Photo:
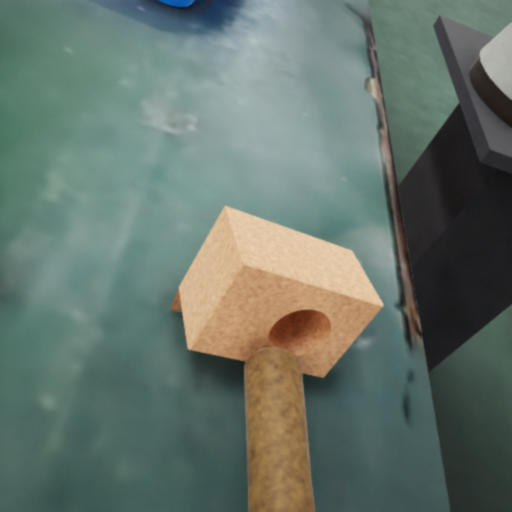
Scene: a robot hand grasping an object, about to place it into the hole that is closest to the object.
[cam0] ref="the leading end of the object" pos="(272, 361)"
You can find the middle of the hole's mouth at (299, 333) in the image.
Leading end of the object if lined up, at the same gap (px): (302, 341)
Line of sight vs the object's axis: 49°
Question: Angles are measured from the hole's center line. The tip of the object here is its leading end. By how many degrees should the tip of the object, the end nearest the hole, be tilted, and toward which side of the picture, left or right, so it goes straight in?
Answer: 10° to the left
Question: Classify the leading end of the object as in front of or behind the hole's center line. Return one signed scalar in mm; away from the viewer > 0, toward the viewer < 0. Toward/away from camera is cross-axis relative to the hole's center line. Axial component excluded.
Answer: 5
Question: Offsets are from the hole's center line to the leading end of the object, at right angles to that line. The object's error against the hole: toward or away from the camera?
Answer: Away
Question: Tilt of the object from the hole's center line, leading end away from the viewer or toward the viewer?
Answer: Away
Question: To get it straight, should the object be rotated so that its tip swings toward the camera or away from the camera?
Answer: Toward the camera
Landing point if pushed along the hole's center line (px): (269, 353)
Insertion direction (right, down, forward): [-0.21, -0.61, 0.77]
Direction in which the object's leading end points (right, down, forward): [-0.03, -0.61, 0.79]
